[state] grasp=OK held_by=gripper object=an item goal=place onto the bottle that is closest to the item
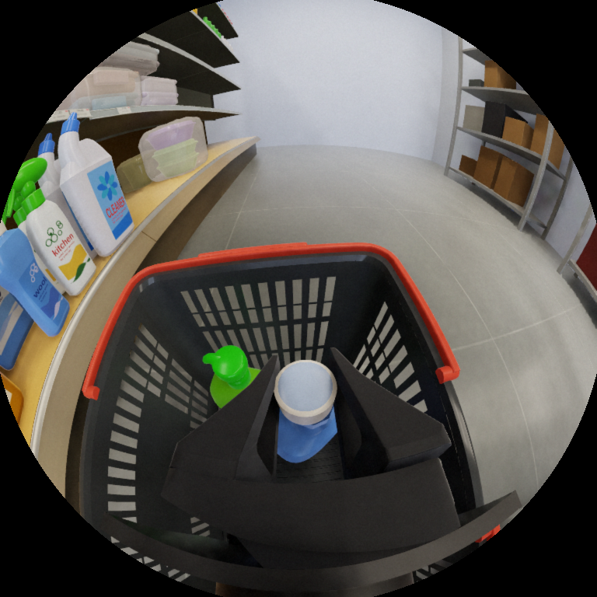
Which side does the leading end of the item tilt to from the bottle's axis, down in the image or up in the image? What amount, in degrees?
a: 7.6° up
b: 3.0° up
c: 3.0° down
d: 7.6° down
c
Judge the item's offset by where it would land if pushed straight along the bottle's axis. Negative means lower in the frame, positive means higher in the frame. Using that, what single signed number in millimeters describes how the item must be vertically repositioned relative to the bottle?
-2.1 mm
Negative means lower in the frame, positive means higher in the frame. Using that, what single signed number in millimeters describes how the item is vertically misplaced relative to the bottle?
+2.1 mm
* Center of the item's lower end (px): [306, 399]
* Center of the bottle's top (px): [312, 404]
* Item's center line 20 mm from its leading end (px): [305, 386]
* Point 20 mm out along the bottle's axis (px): [314, 394]
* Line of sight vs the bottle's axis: 14.2°
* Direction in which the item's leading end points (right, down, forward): [0.05, 0.71, 0.70]
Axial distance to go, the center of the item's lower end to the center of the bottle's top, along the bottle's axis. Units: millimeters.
Hard to tell from nearly end-on: roughly 0 to 6 mm. A side view would help.
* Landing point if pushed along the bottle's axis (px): [306, 401]
